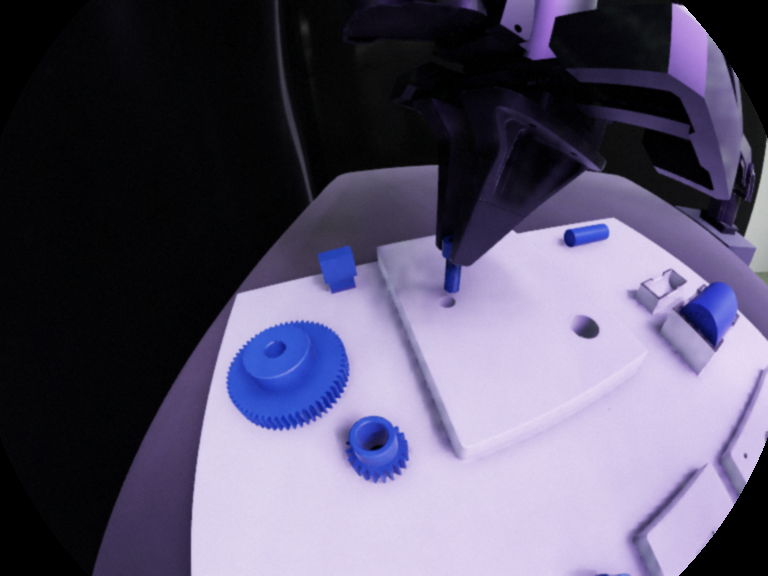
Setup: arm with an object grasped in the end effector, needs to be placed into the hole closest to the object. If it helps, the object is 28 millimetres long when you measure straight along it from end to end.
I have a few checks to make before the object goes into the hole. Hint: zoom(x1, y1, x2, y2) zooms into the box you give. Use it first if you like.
zoom(400, 240, 500, 340)
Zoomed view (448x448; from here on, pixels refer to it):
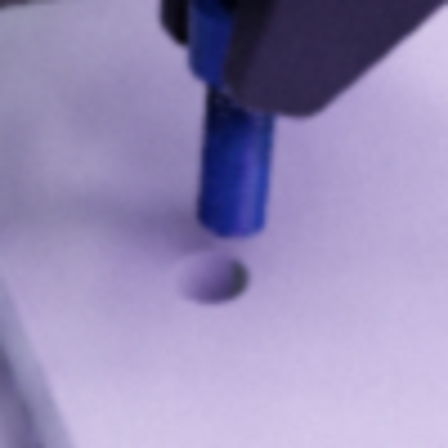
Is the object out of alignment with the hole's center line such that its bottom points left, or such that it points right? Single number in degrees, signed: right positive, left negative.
-2
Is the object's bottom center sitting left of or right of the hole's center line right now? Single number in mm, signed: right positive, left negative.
2.3
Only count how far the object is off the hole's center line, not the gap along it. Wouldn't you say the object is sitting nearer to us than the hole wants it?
No
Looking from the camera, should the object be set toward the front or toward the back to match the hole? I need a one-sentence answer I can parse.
It should be set toward the front.
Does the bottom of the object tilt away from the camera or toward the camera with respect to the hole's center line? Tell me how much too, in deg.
toward, 3°
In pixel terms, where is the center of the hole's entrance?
(209,276)
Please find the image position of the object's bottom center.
(230,220)
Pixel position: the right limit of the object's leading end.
(265,222)
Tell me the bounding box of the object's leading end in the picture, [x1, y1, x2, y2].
[196, 201, 265, 241]
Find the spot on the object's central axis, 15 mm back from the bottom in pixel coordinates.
(238,109)
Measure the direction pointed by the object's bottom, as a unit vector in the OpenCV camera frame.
[0.07, 0.83, 0.56]
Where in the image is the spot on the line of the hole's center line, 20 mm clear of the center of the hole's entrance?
(212,130)
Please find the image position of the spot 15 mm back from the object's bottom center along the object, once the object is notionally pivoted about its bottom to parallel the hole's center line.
(233,112)
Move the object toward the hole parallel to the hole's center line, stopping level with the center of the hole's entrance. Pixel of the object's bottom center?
(230,238)
